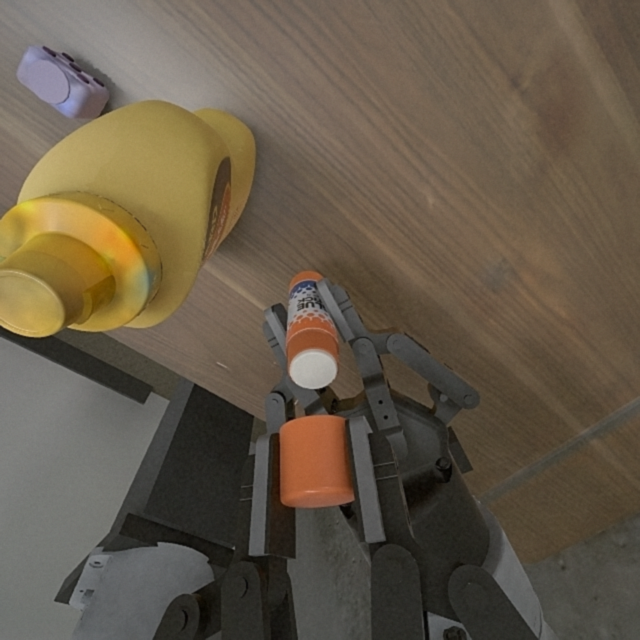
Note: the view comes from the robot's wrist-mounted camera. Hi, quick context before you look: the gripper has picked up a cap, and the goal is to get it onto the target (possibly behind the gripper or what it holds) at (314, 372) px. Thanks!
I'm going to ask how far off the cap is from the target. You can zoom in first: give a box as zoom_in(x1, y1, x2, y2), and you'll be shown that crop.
zoom_in(210, 340, 430, 560)
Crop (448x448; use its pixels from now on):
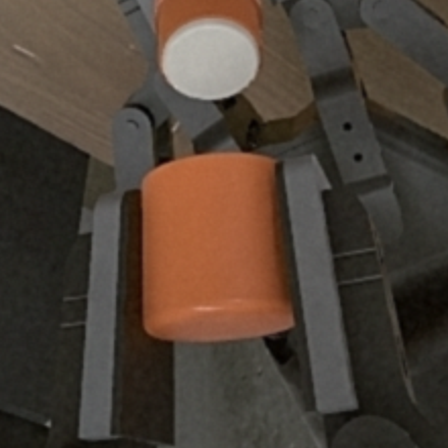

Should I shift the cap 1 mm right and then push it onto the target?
Not yet. Swing the cap's back end 23.2° towards the camera, pivoting on its leading end. Then make that move, and slide it straight on.
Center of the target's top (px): x=212, y=65
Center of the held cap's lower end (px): x=215, y=180
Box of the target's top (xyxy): [162, 24, 260, 102]
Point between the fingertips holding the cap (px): x=220, y=227
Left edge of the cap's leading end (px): x=142, y=186
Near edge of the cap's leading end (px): x=213, y=152
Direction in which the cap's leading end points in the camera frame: [-0.08, -0.79, 0.60]

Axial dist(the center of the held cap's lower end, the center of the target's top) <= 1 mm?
No
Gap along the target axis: 35 mm
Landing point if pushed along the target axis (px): x=207, y=63
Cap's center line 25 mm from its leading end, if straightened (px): x=224, y=305
